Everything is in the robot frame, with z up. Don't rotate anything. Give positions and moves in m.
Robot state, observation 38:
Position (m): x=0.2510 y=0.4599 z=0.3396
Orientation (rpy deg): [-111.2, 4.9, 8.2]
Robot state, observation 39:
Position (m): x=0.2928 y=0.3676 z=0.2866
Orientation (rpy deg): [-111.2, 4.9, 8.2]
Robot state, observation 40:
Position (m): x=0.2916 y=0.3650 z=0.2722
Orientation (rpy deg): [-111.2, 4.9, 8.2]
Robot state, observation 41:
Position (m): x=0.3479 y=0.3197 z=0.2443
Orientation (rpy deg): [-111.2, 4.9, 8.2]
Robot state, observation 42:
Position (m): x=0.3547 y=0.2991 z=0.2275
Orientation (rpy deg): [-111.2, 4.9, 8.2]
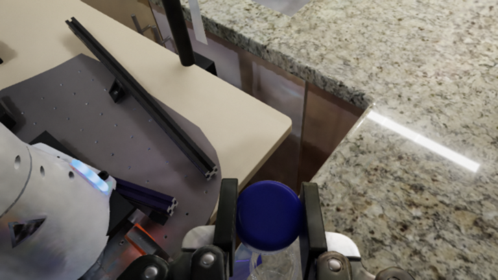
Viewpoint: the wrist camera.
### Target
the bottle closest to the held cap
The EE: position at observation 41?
x=0.3479 y=0.3197 z=0.2443

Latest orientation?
[-111.2, 4.9, 8.2]
